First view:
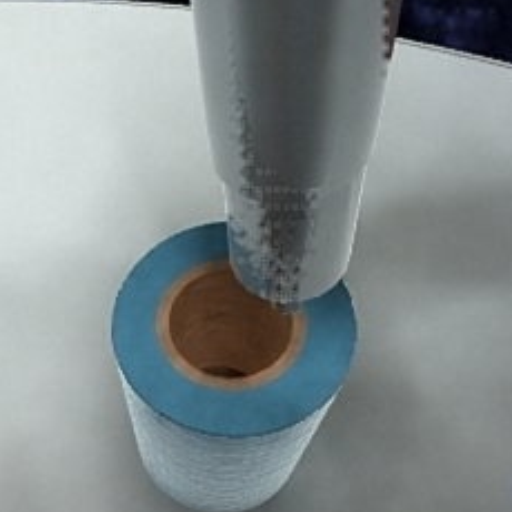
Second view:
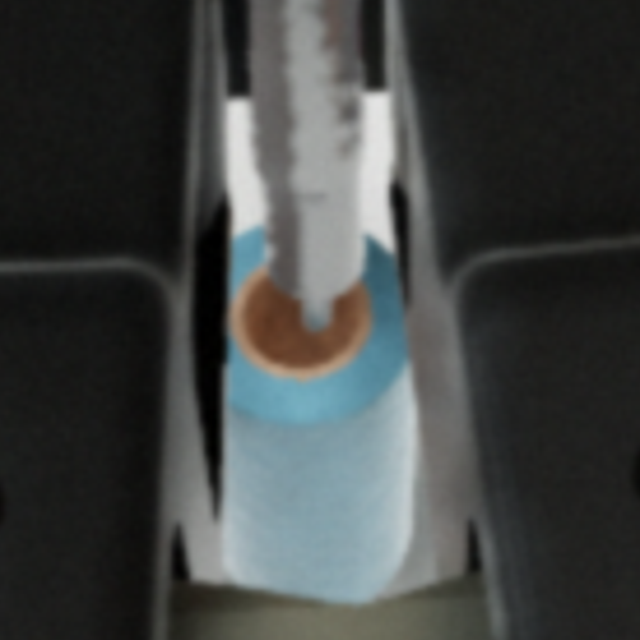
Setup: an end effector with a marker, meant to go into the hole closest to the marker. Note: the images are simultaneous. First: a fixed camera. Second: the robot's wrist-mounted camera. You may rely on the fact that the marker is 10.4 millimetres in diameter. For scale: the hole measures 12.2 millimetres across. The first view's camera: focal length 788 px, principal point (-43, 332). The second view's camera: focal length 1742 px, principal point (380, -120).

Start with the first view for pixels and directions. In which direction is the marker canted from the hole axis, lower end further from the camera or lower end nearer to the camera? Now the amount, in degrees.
1 deg nearer

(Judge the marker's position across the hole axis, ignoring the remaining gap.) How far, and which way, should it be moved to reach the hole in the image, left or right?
5 mm left
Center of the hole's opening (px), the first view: (229, 322)
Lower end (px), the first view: (285, 306)
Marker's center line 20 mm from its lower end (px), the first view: (289, 191)
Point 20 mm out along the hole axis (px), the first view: (240, 231)
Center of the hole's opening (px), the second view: (301, 314)
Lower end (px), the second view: (317, 325)
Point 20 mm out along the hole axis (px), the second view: (295, 207)
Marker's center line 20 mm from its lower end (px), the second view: (311, 196)
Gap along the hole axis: 6 mm
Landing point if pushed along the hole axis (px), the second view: (318, 354)
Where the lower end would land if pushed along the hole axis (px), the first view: (279, 328)

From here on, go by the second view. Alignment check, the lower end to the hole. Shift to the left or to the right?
Left

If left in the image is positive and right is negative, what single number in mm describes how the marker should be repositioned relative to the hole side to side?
+2 mm

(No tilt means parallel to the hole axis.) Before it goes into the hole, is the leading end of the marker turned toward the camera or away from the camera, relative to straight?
toward

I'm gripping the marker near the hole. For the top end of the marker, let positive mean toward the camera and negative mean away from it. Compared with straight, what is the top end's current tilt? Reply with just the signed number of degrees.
-6
